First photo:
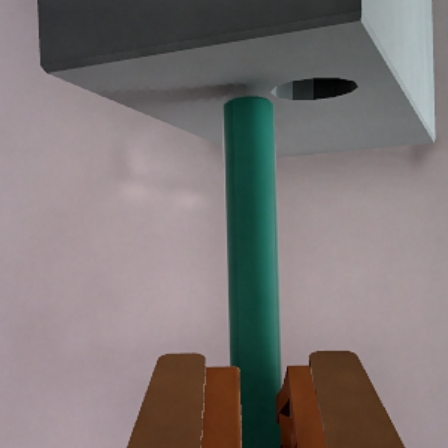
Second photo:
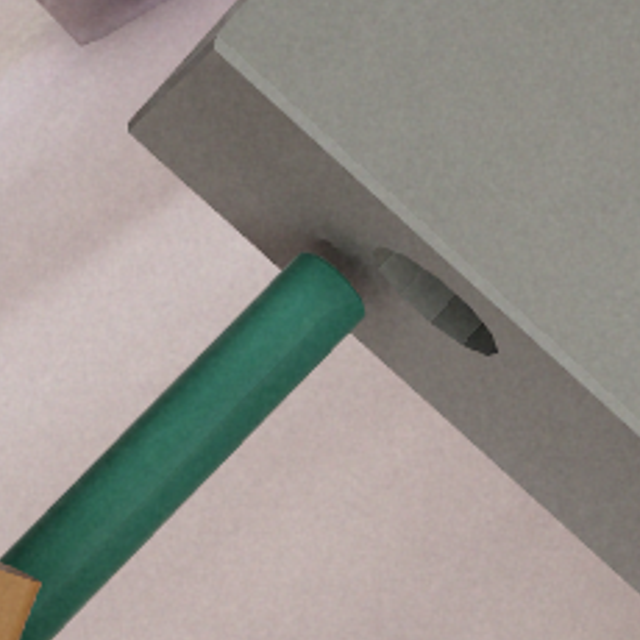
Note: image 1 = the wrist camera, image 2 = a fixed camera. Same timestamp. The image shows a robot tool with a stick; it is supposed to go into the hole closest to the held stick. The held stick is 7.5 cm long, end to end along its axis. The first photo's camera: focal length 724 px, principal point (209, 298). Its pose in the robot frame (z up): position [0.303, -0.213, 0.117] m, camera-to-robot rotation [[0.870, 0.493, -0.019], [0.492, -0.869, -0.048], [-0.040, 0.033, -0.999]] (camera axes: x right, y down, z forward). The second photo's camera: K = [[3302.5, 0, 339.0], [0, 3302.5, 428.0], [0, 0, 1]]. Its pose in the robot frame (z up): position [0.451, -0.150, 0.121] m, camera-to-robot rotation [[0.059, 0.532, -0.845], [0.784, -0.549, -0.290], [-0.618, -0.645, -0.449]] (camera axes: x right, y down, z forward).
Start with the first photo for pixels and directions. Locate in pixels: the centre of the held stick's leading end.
(247, 102)
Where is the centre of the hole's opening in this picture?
(314, 89)
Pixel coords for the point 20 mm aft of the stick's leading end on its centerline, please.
(253, 308)
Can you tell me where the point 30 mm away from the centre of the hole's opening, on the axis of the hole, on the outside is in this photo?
(323, 389)
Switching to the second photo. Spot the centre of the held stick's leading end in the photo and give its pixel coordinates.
(336, 280)
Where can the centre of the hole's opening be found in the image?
(434, 301)
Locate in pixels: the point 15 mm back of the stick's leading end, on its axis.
(145, 475)
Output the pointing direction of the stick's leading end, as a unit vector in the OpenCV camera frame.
[0.68, -0.70, 0.22]
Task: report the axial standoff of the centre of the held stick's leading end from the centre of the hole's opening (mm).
1.5
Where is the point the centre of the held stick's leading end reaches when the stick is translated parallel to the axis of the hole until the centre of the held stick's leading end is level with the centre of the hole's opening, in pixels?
(353, 260)
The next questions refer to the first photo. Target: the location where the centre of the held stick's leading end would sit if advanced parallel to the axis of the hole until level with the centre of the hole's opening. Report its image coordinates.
(247, 87)
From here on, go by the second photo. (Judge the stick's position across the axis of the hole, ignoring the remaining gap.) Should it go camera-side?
Yes.
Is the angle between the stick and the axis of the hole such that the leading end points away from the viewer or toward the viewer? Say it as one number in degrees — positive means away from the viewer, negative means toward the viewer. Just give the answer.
1.2
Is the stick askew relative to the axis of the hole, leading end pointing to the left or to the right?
Right
